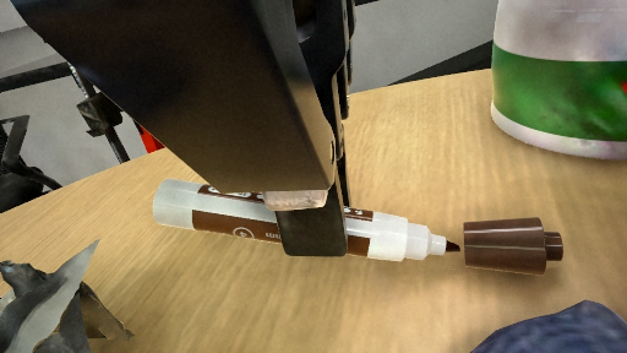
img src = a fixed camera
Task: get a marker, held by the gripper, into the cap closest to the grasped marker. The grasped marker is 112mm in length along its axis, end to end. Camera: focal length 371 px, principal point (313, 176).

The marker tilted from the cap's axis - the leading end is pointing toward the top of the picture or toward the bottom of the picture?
down
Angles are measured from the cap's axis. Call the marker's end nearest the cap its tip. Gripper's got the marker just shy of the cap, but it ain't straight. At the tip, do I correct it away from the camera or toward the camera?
Toward
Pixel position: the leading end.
(462, 249)
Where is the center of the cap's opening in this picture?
(464, 244)
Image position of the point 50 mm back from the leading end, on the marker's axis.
(323, 227)
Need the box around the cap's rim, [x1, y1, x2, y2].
[463, 224, 465, 264]
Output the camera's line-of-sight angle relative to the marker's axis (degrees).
73.3 degrees
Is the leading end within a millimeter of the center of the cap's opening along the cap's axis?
yes
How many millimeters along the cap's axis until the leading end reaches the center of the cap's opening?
0.9 mm
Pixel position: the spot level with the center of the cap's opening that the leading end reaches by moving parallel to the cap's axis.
(464, 249)
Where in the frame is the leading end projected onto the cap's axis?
(461, 244)
